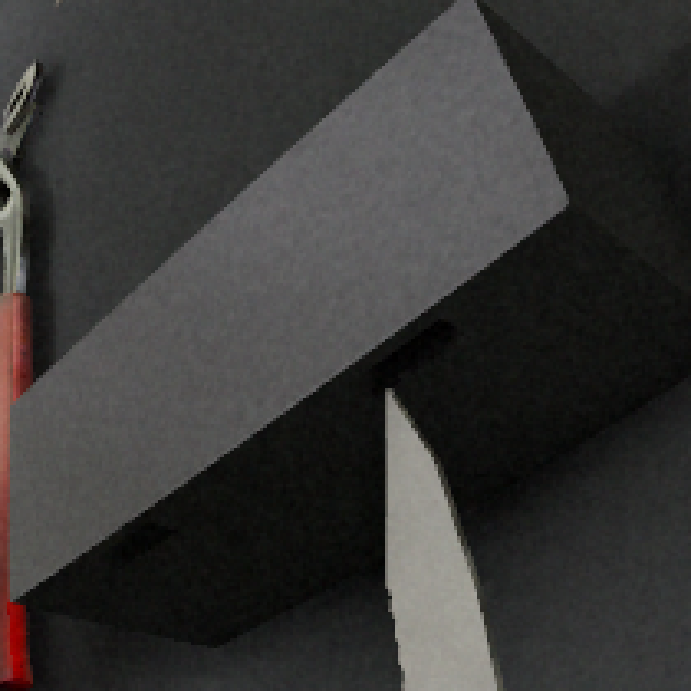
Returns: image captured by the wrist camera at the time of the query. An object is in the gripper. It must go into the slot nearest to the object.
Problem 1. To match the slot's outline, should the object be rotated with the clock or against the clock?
with
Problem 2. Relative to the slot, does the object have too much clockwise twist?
No.
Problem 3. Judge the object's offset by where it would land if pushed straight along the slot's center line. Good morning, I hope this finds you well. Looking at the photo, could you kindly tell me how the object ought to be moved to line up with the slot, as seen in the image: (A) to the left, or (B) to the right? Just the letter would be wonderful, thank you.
B
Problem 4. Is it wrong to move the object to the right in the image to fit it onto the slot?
No
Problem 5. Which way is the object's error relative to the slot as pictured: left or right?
Left
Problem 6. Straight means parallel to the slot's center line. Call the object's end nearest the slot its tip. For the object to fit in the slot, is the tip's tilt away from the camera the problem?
Yes
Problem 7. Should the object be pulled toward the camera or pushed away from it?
pushed
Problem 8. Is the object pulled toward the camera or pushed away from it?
pulled
